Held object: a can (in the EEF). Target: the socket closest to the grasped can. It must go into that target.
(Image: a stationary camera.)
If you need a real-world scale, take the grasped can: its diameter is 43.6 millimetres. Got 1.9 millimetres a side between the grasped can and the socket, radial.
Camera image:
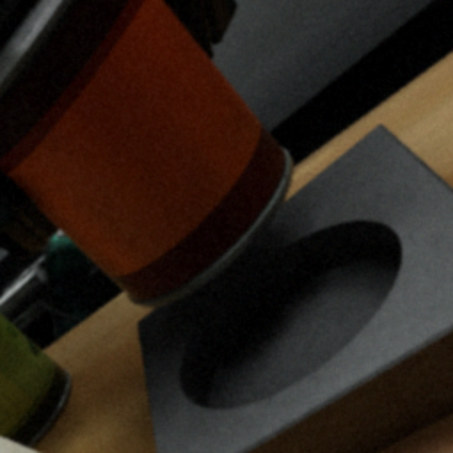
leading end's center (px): [205, 233]
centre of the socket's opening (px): [276, 316]
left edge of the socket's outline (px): [183, 392]
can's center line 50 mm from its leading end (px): [59, 75]
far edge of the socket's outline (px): [241, 278]
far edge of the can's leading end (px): [182, 208]
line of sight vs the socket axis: 58 degrees
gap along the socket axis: 1.22 cm
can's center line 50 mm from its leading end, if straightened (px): [60, 73]
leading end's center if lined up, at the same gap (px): [242, 279]
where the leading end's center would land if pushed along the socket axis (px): [235, 266]
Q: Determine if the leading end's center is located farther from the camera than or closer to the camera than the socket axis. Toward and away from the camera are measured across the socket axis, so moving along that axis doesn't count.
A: farther
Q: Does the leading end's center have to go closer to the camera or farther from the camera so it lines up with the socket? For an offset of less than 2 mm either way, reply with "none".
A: closer
